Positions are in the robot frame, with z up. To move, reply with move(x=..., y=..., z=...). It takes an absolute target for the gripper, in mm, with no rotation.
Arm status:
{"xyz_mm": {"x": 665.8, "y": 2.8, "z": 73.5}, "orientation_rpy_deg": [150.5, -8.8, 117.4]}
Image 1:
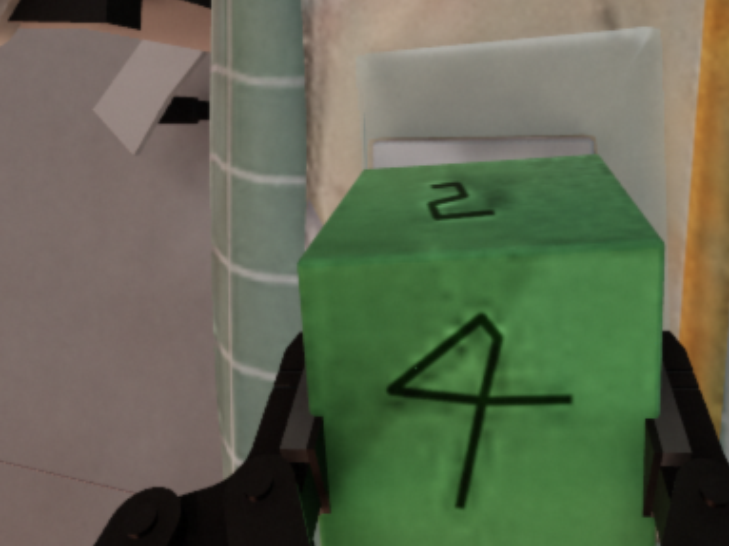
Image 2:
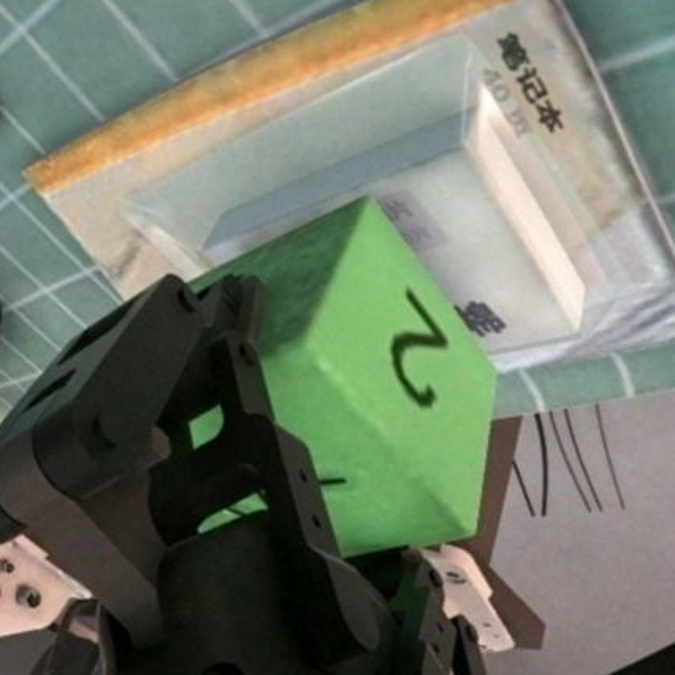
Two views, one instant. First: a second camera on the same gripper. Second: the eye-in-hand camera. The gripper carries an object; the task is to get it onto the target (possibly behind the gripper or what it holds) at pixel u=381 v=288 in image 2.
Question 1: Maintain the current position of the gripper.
move(x=665.8, y=2.8, z=73.5)
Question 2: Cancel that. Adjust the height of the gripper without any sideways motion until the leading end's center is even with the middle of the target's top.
move(x=665.8, y=2.8, z=58.5)
